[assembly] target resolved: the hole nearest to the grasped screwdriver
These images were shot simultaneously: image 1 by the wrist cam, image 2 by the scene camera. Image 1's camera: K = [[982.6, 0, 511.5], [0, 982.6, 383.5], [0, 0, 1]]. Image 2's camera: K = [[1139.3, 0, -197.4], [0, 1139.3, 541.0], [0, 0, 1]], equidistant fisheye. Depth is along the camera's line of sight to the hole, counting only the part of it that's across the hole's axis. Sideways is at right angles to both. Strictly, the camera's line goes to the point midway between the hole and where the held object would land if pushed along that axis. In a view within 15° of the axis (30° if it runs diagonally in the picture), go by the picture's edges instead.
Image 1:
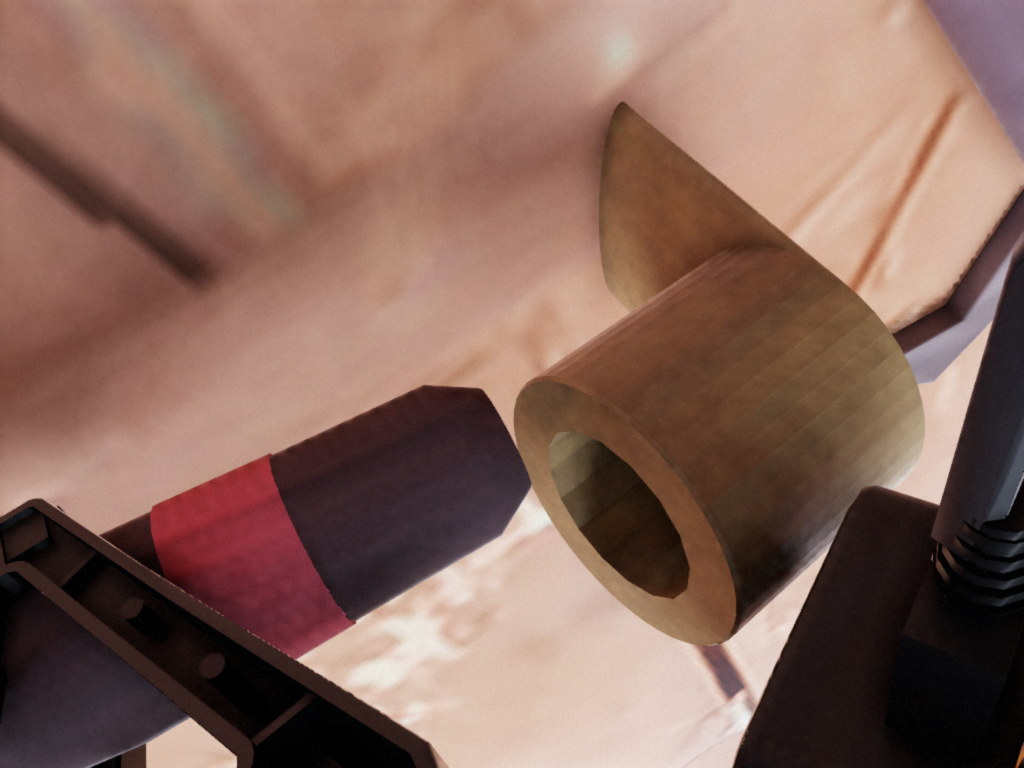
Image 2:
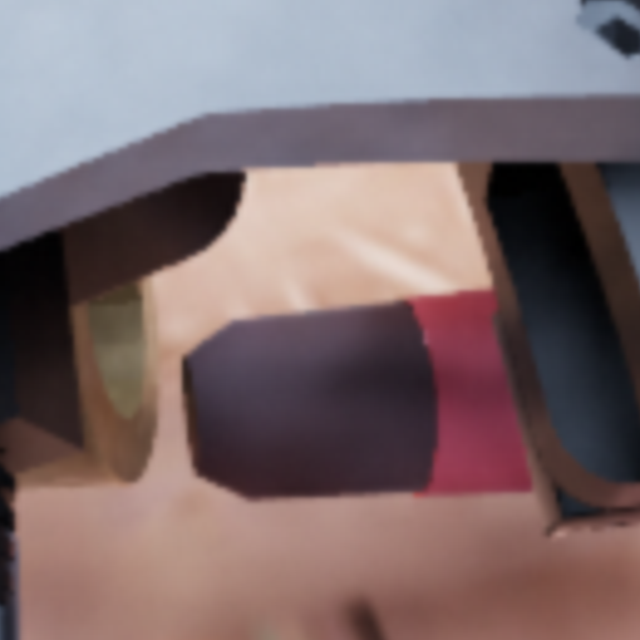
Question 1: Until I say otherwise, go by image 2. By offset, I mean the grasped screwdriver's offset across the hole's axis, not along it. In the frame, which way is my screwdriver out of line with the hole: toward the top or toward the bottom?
bottom
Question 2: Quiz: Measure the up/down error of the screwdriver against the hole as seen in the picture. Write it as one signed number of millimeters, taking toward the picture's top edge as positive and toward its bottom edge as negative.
-15 mm
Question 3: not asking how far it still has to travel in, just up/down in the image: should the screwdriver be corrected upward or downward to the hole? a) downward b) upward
b
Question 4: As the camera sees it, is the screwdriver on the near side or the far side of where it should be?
the far side
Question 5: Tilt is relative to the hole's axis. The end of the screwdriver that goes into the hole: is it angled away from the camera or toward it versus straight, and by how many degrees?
Toward the camera, 17°
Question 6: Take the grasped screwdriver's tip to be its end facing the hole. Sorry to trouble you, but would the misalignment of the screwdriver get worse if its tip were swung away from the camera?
No
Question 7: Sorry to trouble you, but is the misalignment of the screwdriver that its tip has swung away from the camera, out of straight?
No
